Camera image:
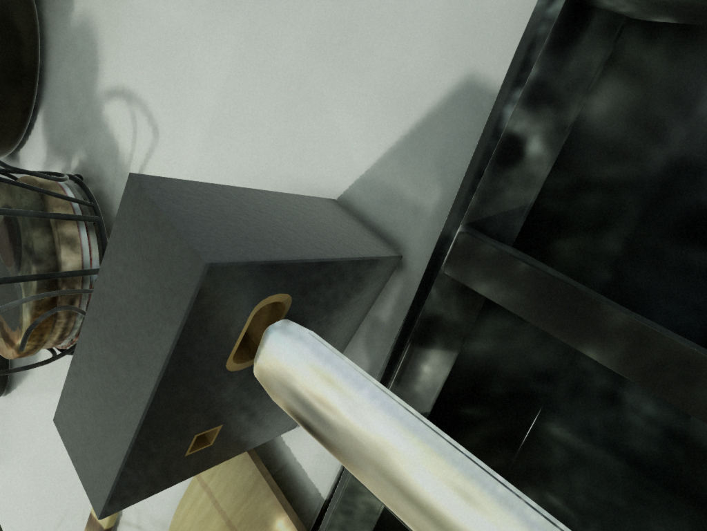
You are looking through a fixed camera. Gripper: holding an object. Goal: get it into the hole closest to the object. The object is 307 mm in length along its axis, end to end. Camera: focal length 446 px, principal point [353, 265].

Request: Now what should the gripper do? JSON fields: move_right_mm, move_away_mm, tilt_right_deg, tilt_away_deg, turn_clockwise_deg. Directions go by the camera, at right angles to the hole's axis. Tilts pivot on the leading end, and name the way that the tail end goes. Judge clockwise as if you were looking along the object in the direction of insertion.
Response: {"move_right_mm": 0.2, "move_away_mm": 0.0, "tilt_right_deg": -9, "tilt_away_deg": 3, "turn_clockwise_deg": 0}

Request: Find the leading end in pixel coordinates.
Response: [266, 343]

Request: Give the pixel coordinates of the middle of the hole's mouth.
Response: [259, 333]

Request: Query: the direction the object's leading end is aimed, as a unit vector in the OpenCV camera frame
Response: [-0.75, -0.47, 0.46]

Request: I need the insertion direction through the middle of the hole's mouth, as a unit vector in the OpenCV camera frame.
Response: [-0.66, -0.60, 0.46]

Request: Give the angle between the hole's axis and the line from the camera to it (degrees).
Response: 61°

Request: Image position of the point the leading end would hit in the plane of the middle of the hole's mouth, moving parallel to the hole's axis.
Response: [258, 334]

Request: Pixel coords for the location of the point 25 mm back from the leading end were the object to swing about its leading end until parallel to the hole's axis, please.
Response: [330, 420]
